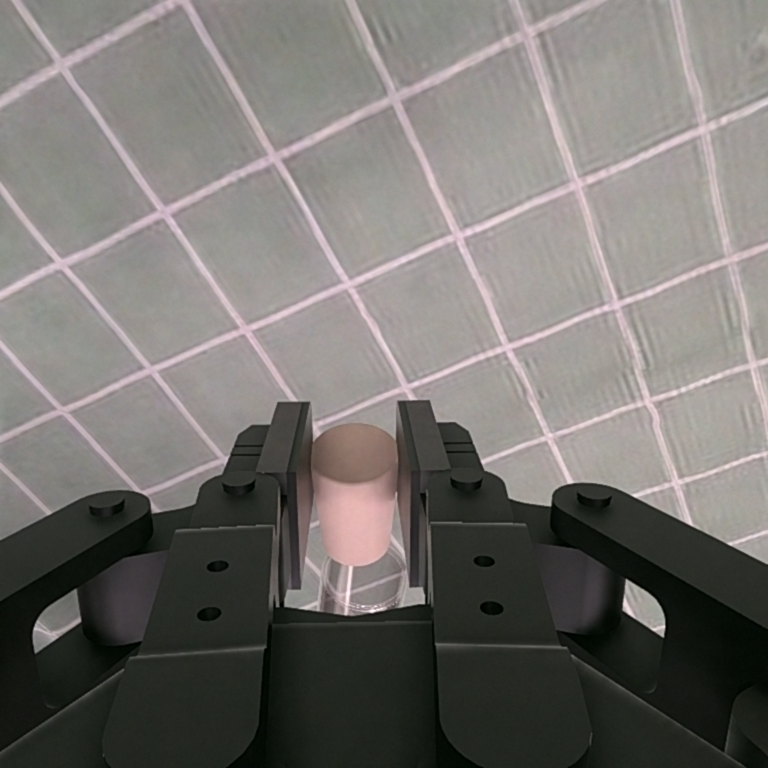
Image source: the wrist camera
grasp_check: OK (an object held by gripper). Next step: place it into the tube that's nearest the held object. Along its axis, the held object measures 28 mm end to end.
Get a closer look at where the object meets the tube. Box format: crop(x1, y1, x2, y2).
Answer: crop(240, 420, 490, 670)
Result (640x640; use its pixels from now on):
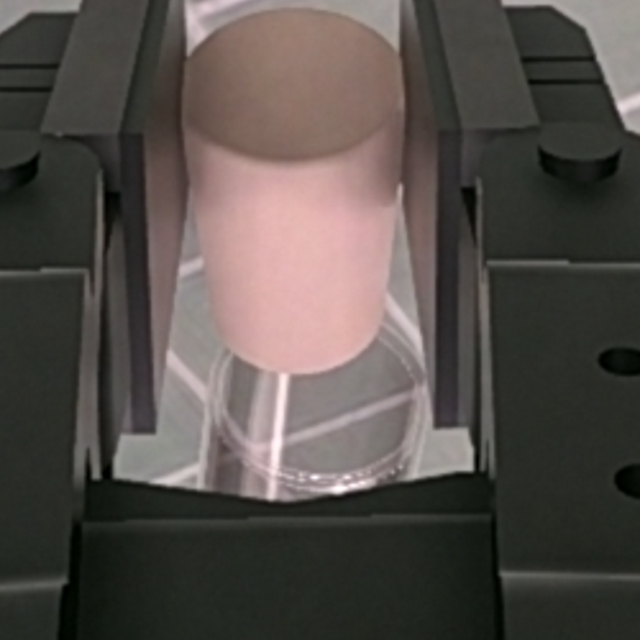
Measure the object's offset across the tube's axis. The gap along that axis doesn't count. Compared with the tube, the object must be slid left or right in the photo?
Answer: Right
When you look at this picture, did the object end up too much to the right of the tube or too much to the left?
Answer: left
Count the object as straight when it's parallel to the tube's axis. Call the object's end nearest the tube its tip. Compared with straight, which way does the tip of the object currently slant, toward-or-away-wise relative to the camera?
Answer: Away from the camera
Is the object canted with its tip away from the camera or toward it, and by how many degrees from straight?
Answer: Tip away from the camera, 2°
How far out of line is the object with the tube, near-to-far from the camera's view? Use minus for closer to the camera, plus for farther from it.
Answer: +7.5 mm
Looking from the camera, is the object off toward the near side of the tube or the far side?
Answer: Far side
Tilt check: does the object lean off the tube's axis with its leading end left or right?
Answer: right
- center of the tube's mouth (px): (320, 388)
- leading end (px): (298, 308)
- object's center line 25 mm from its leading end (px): (293, 106)
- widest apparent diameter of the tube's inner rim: 198 px
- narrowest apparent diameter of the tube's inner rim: 157 px
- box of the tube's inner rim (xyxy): [222, 311, 418, 470]
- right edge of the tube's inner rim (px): (419, 404)
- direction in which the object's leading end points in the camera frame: [-0.01, 0.78, 0.62]
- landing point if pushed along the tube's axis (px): (296, 317)
